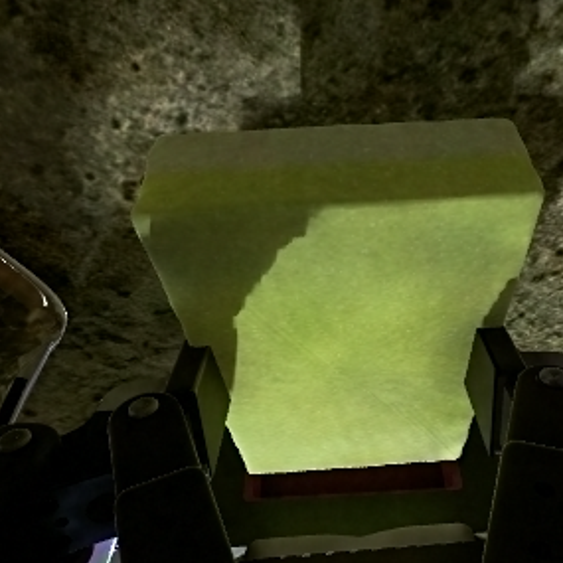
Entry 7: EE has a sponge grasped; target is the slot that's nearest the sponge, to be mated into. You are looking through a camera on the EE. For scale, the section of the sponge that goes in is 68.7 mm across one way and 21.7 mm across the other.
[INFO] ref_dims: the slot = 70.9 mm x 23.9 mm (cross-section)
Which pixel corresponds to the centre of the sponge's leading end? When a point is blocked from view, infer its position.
(353, 436)
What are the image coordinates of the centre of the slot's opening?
(352, 461)
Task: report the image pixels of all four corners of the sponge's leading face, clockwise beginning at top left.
(253, 413), (447, 400), (459, 461), (249, 477)
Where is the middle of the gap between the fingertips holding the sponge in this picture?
(346, 322)
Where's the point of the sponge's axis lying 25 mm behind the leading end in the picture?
(351, 402)
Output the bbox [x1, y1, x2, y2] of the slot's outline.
[251, 427, 454, 498]
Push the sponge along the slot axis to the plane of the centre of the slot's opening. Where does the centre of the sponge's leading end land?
(353, 470)
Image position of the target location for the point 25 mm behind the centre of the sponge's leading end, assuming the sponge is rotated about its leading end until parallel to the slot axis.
(352, 391)
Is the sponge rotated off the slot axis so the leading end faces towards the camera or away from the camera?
away
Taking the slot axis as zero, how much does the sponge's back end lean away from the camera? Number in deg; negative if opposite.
-8
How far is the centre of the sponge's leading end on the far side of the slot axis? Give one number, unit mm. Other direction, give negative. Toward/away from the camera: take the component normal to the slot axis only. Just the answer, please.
-3.7
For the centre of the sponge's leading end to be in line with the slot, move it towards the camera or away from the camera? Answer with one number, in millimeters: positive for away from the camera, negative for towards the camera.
3.7
